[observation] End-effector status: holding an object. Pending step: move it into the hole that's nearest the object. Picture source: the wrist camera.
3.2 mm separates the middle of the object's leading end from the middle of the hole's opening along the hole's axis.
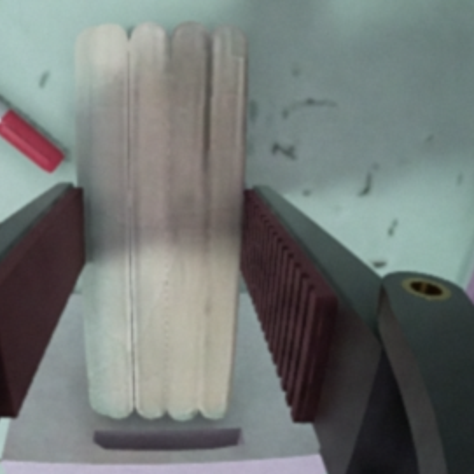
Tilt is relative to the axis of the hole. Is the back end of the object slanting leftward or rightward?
It slants leftward.
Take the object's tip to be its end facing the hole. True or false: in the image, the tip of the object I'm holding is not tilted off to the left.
True
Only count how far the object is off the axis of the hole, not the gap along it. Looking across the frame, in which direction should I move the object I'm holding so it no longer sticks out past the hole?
To the right.
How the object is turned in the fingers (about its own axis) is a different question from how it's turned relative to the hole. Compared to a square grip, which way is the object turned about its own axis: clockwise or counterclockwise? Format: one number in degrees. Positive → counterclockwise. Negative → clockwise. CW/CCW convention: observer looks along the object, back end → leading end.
0
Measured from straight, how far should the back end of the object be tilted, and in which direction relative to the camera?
16°, toward the camera
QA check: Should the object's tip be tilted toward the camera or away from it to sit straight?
The tip should be tilted 16° away from the camera.
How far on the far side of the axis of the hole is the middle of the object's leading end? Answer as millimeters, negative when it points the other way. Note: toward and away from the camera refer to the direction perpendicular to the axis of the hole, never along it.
7.1
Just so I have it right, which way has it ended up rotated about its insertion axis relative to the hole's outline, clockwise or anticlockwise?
Clockwise
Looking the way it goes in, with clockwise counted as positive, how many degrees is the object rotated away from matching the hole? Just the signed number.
+3
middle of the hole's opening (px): [168, 440]
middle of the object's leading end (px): [160, 416]
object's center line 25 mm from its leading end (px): [160, 346]
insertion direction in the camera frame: [-0.03, 0.82, 0.57]
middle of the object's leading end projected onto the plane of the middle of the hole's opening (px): [160, 422]
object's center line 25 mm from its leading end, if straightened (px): [162, 360]
